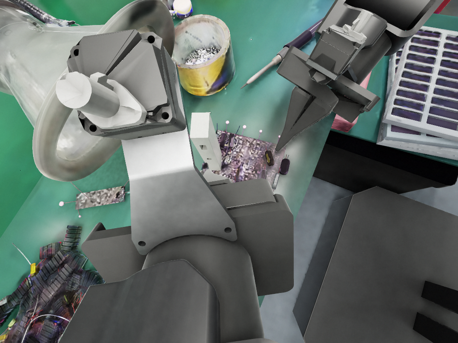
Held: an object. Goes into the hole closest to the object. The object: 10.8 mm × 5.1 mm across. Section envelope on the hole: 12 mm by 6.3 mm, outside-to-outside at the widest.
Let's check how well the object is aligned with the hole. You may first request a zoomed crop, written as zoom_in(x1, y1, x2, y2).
zoom_in(170, 90, 270, 190)
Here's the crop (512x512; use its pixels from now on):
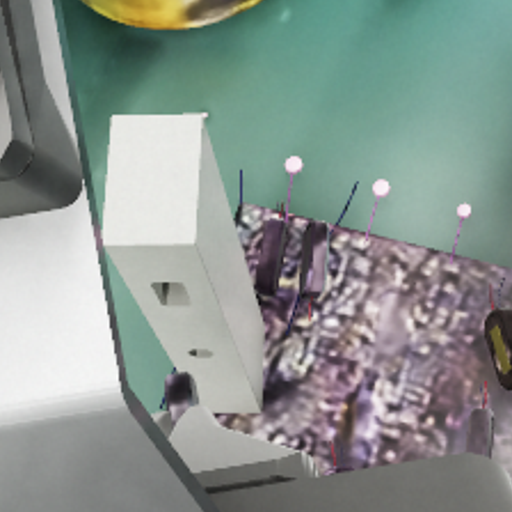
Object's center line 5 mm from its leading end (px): (182, 399)
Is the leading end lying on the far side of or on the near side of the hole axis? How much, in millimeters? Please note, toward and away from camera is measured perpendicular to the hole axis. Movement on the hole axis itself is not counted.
Far side, 7.9 mm
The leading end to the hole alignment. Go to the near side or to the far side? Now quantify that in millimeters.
Near side, 7.9 mm
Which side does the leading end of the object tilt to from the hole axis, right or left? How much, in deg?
Left, 10°
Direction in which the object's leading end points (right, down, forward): [-0.15, -0.95, 0.27]
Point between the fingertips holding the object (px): (187, 439)
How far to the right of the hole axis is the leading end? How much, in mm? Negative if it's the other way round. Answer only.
2.3
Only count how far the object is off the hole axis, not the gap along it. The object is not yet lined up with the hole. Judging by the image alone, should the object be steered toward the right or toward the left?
Toward the left
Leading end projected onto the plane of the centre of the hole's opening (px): (183, 310)
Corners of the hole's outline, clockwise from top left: (149, 282), (182, 282), (193, 306), (162, 306)
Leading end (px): (179, 374)
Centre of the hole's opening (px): (172, 294)
